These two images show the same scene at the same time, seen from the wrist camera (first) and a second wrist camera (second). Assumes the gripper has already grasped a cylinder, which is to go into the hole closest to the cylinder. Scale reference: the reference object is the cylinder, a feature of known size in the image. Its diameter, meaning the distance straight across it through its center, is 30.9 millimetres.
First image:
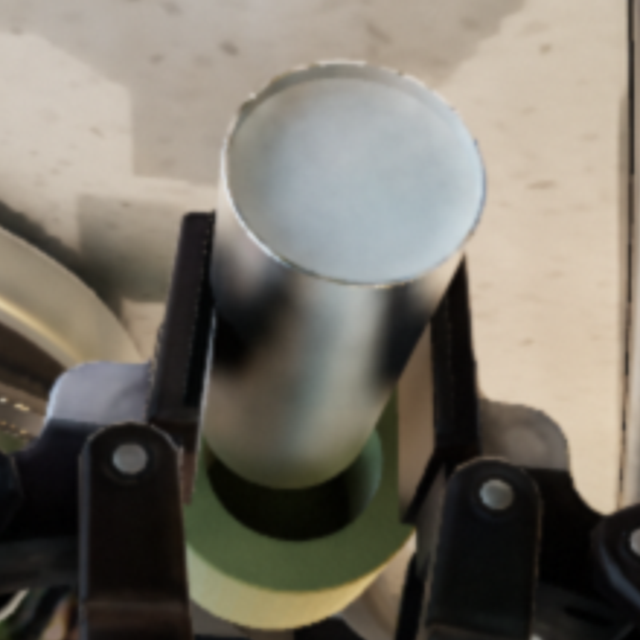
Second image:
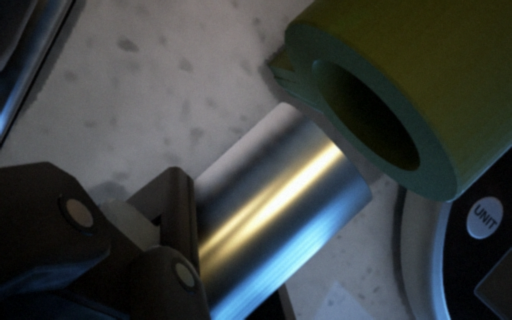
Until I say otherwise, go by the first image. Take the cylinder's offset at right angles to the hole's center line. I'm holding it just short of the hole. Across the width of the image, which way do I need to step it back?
To the right.

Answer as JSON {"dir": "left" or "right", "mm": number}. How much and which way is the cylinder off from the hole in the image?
{"dir": "left", "mm": 4.4}

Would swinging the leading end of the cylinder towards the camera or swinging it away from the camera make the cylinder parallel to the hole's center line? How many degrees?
0°

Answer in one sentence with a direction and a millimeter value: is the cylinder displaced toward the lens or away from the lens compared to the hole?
It is displaced 4.9 mm away from the lens.

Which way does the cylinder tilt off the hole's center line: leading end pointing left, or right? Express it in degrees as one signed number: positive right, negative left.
0
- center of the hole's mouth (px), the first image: (294, 455)
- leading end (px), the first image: (285, 405)
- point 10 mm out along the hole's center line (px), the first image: (300, 439)
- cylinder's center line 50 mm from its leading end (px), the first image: (322, 280)
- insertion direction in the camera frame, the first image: [-0.12, 0.60, 0.79]
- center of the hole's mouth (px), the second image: (362, 116)
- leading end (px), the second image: (324, 151)
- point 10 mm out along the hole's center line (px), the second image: (330, 147)
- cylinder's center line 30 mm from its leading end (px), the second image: (229, 239)
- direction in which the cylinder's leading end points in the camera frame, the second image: [0.74, -0.67, 0.07]
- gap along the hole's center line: 10.4 mm
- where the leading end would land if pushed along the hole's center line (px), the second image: (356, 122)
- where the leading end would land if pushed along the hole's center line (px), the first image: (279, 424)
